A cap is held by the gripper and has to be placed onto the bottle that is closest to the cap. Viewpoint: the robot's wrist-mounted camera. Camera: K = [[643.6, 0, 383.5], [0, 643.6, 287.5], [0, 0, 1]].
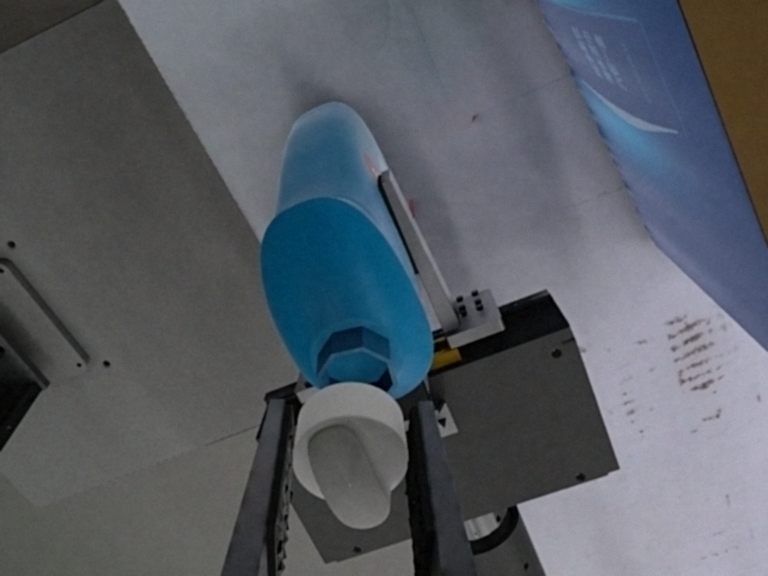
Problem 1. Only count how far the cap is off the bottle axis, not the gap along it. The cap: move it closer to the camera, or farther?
Closer
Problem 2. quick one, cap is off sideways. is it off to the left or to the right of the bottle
to the left
